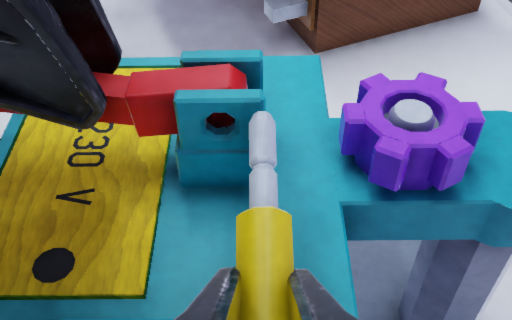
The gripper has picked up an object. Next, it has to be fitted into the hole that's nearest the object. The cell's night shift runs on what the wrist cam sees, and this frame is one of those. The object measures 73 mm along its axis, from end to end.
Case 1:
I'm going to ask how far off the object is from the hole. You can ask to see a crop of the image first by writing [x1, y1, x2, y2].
[160, 70, 380, 290]
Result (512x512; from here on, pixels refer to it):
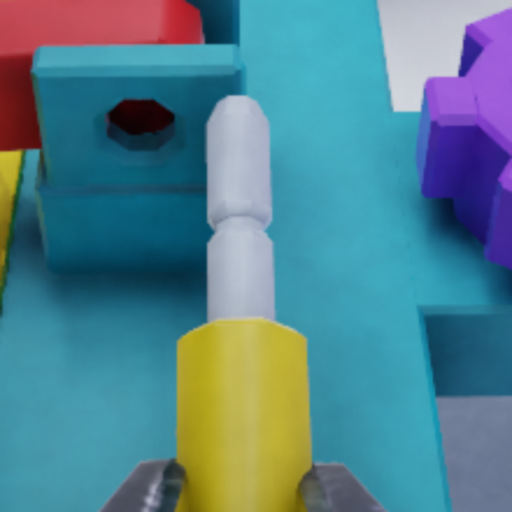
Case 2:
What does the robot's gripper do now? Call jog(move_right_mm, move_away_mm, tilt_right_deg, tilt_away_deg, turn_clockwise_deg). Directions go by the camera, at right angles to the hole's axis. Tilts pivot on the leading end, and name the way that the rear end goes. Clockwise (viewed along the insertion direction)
jog(-12.9, 9.0, -2, -16, 0)
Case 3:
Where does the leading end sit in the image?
(237, 104)
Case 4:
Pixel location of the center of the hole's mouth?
(140, 131)
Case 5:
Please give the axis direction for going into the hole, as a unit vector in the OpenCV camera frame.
[0.01, -0.72, 0.70]
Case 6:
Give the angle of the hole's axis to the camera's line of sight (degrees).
42
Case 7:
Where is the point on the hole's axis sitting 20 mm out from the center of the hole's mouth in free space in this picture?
(131, 237)
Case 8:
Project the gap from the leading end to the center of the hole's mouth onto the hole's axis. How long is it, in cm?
0.36 cm
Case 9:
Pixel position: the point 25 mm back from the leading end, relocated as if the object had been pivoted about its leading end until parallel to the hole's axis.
(236, 243)
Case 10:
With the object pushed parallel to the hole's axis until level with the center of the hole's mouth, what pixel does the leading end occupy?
(237, 86)
